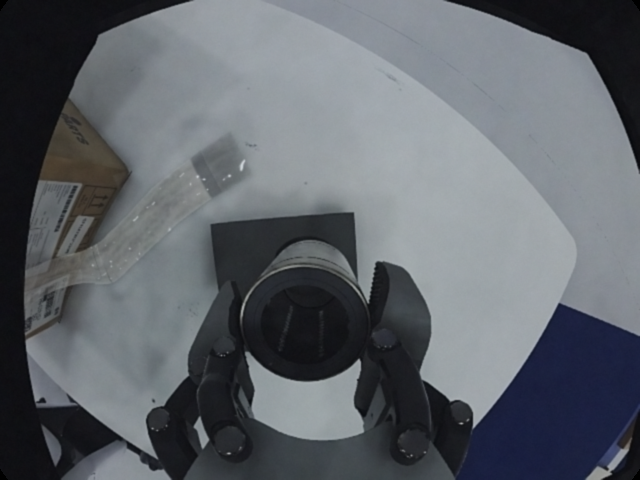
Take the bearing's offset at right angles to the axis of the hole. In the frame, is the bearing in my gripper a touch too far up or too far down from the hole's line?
up
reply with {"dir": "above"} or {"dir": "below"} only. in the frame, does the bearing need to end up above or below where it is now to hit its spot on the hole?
{"dir": "below"}
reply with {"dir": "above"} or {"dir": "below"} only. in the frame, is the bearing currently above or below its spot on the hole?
{"dir": "above"}
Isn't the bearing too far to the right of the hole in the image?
Yes
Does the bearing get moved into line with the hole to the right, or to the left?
left
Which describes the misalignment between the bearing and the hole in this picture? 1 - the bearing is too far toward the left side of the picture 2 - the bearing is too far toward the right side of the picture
2
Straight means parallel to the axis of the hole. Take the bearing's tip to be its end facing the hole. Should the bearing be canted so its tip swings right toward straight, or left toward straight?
Left
